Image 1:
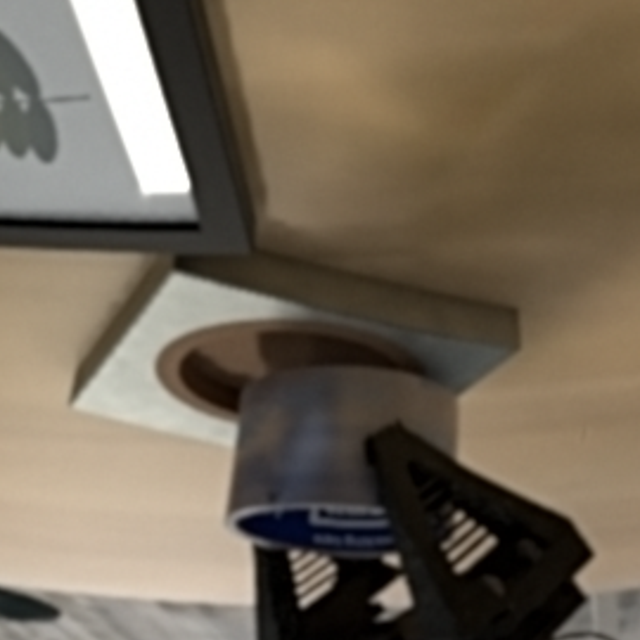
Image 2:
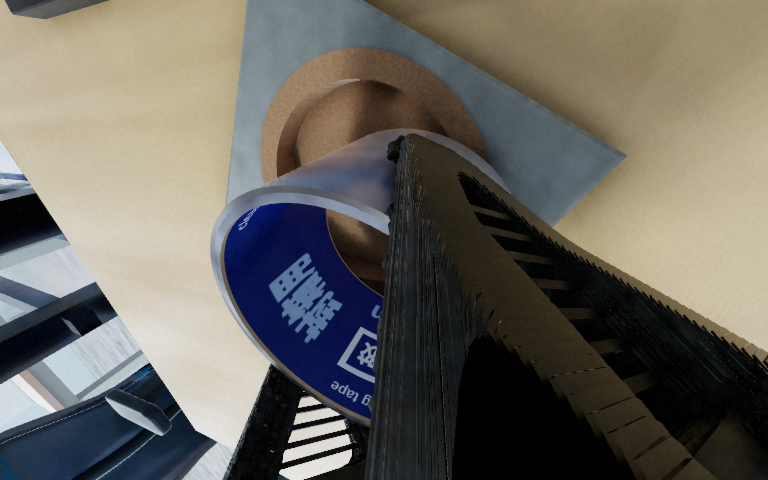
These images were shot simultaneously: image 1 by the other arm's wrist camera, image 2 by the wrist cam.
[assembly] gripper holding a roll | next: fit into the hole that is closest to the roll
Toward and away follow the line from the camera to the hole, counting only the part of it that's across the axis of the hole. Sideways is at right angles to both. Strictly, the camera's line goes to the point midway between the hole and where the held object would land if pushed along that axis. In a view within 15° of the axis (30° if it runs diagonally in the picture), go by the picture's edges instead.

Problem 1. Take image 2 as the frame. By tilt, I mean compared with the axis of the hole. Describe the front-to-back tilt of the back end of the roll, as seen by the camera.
Leaning away from the camera

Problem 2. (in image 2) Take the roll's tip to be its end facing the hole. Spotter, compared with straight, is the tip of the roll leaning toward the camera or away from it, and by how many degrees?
Toward the camera, 5°
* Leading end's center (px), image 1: (350,405)
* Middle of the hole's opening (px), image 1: (290,380)
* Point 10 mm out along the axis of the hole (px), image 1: (288,403)
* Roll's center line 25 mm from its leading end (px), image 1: (345,464)
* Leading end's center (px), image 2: (407,238)
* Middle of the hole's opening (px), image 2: (360,196)
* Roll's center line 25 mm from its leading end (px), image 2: (381,275)
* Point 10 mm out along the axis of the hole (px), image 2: (349,204)
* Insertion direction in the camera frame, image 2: [0.37, -0.45, 0.81]
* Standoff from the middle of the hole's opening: 4.5 mm
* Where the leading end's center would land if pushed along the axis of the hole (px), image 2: (410,233)
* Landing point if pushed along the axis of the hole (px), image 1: (350,395)

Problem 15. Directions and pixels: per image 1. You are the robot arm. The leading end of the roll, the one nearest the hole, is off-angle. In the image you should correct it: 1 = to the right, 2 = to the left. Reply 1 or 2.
2
